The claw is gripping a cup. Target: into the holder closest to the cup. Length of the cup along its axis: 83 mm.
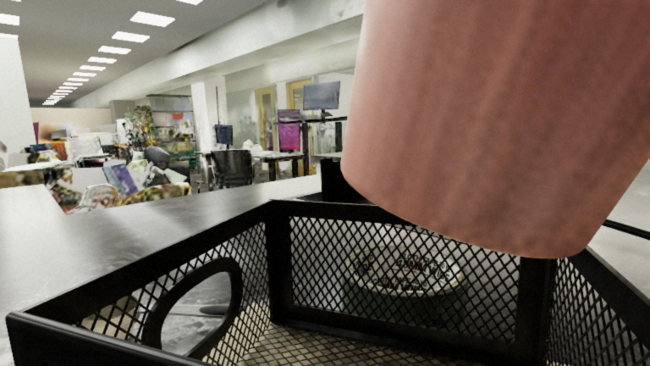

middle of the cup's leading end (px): (446, 201)
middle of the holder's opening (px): (364, 251)
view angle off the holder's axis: 68°
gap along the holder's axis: 12.9 mm
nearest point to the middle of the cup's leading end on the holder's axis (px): (364, 202)
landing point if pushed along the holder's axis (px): (444, 250)
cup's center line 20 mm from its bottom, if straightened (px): (450, 121)
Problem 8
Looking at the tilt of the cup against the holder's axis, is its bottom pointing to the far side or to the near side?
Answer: far side
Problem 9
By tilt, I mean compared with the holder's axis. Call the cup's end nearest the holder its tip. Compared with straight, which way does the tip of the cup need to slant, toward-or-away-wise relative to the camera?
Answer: Toward the camera
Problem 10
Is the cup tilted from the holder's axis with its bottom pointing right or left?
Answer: left
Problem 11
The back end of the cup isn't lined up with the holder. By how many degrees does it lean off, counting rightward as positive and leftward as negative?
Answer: +16°
